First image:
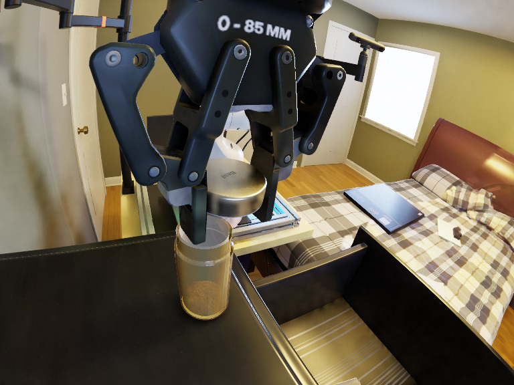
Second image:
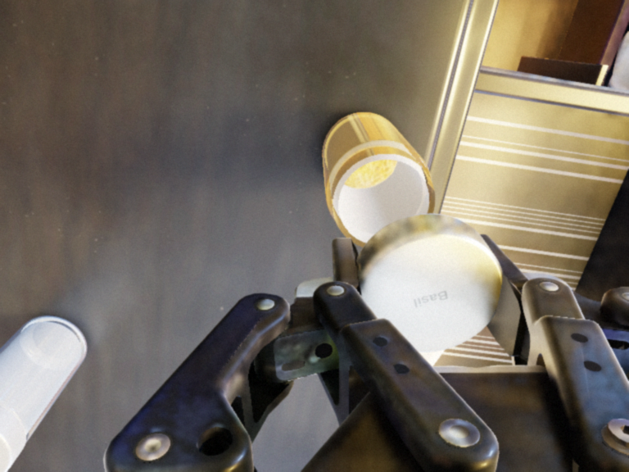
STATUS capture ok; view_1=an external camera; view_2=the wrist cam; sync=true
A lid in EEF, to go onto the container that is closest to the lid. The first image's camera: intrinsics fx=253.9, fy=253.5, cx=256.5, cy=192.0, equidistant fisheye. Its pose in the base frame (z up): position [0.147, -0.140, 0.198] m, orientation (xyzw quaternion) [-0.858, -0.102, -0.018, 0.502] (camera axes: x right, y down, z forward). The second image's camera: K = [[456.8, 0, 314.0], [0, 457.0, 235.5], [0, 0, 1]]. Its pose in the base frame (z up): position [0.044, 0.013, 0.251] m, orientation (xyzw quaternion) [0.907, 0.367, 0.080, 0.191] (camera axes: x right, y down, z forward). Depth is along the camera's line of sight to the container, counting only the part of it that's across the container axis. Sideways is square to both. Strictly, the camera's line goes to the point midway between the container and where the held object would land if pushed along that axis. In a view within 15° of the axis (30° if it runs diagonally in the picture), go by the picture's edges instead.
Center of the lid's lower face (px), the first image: (226, 194)
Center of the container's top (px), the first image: (204, 242)
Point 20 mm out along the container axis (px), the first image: (204, 219)
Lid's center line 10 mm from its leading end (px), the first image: (228, 179)
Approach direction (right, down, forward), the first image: [-0.13, 0.86, 0.49]
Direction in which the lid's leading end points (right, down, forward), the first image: [-0.18, 0.82, 0.54]
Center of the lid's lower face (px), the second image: (421, 274)
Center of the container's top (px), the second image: (379, 194)
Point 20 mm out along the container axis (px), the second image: (387, 212)
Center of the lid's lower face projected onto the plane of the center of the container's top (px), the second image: (397, 222)
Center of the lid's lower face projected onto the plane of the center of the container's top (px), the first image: (221, 249)
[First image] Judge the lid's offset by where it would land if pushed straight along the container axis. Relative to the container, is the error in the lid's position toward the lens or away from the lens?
Toward the lens
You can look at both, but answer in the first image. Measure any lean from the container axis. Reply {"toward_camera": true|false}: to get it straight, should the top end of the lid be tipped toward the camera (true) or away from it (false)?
{"toward_camera": false}
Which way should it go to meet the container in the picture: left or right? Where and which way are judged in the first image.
Left
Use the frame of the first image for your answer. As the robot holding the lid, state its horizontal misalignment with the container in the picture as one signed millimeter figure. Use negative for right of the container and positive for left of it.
-13 mm
